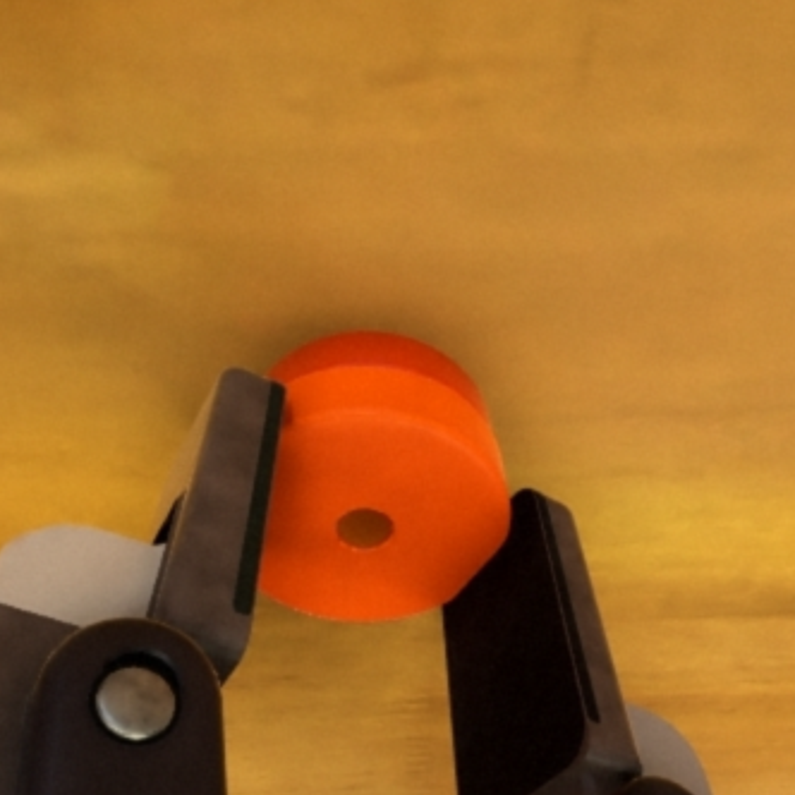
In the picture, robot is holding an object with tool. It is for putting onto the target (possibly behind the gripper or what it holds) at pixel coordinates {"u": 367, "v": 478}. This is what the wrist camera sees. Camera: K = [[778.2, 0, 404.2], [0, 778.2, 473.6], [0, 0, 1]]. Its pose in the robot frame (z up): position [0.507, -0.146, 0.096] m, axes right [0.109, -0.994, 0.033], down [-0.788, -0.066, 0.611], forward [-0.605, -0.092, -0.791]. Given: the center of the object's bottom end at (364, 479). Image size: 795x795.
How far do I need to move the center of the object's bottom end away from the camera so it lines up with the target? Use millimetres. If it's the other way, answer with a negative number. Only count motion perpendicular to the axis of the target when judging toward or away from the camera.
3.2
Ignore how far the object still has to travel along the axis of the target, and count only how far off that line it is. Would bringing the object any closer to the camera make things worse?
Yes
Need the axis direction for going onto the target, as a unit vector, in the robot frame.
[0.00, 0.00, -1.00]
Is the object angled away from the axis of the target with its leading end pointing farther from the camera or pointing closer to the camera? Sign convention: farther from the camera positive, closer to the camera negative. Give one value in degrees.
-3
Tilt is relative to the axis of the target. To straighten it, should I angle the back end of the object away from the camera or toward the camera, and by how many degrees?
Toward the camera, 3 degrees
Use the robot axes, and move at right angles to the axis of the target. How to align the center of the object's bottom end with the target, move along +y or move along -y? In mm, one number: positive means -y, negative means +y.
0.7
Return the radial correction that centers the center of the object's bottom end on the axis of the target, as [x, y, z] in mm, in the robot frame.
[-3.1, -0.7, 0.0]
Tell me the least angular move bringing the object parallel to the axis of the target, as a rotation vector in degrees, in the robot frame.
[0, 3, 0]
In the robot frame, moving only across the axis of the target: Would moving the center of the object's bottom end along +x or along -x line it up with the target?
-x
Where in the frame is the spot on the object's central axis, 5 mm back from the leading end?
(364, 505)
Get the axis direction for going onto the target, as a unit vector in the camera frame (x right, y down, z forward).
[-0.03, -0.61, 0.79]
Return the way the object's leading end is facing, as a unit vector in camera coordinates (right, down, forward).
[-0.03, -0.65, 0.76]
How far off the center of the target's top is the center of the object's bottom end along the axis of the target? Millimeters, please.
4.3 mm
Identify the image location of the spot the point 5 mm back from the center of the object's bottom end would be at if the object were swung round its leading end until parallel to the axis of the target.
(364, 503)
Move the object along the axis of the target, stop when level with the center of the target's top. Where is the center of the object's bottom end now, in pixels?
(364, 460)
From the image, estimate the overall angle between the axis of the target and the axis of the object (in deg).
3°
